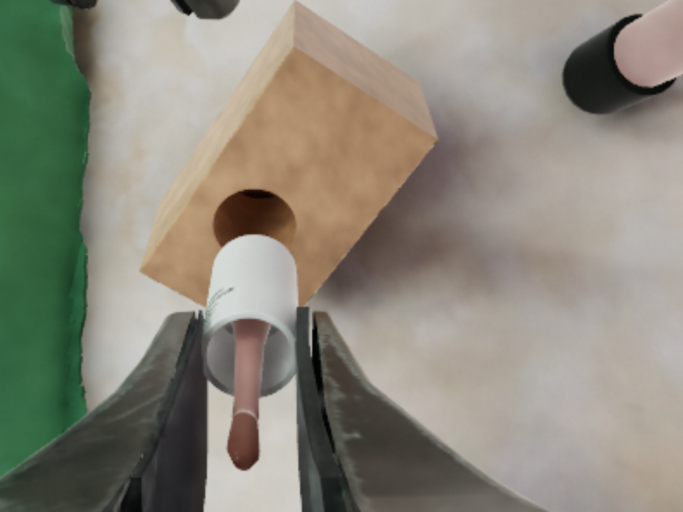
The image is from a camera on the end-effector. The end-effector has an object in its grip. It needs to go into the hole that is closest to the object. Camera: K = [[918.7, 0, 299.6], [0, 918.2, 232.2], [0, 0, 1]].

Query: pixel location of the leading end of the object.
(254, 271)
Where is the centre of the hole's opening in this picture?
(254, 226)
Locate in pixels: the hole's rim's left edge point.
(212, 222)
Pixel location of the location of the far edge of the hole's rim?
(251, 262)
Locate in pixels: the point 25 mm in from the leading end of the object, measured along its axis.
(250, 337)
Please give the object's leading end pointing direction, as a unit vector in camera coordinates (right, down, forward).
[-0.02, -0.38, 0.92]
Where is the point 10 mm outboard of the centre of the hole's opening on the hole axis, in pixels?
(252, 250)
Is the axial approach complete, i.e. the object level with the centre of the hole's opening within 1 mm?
no
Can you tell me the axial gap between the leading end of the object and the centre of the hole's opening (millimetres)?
23.8
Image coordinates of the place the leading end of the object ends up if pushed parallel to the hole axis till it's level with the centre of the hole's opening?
(259, 211)
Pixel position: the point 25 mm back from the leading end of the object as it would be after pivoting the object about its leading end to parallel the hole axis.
(247, 352)
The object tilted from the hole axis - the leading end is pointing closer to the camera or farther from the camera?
farther
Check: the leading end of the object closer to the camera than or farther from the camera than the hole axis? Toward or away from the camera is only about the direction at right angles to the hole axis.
closer
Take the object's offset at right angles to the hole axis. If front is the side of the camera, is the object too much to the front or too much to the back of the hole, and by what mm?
Too much to the front, 3.6 mm.
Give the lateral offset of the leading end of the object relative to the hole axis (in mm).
3.7
